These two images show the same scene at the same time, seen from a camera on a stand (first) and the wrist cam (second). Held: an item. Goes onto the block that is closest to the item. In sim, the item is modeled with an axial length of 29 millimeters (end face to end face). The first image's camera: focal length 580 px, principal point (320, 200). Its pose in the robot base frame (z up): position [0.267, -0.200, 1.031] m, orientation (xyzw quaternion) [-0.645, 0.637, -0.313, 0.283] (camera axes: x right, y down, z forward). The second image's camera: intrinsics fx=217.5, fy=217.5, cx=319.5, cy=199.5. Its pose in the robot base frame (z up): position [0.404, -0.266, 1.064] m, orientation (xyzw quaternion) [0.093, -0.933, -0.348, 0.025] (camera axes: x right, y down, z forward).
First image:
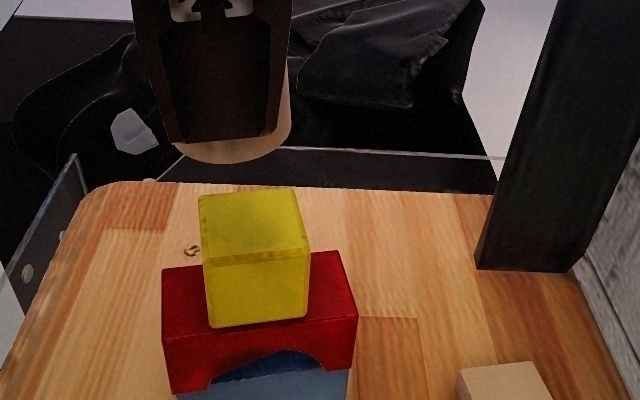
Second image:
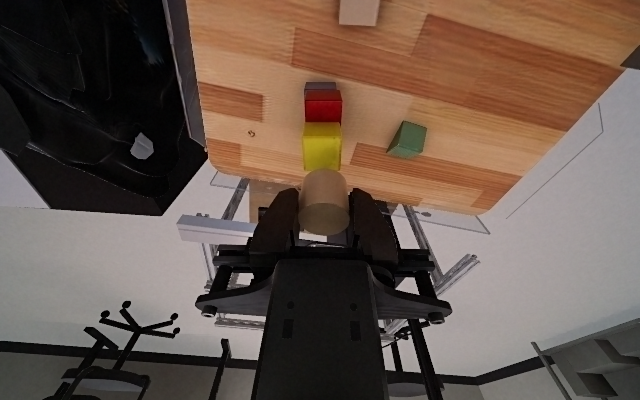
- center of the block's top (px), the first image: (251, 219)
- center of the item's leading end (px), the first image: (232, 129)
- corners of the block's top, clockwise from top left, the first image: (197, 193), (292, 183), (311, 248), (203, 262)
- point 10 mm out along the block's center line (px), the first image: (250, 192)
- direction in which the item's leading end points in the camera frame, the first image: [0.03, 0.76, 0.65]
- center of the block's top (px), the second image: (321, 155)
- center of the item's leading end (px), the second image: (324, 186)
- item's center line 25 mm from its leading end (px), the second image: (323, 215)
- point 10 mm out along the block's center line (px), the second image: (321, 162)
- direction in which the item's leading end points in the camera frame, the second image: [0.03, -0.71, 0.71]
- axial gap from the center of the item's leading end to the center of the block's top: 32.2 mm
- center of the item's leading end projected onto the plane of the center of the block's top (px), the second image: (324, 160)
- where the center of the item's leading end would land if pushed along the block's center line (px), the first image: (238, 226)

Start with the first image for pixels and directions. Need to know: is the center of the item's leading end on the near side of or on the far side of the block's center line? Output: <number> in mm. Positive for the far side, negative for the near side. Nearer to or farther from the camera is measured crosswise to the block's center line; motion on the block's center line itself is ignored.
-2.4

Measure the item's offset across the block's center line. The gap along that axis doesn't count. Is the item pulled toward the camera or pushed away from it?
pulled

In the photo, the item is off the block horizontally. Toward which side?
The left side

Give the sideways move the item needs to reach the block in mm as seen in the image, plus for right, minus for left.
+3.8 mm

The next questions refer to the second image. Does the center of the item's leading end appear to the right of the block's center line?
yes

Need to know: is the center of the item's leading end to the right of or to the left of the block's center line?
right
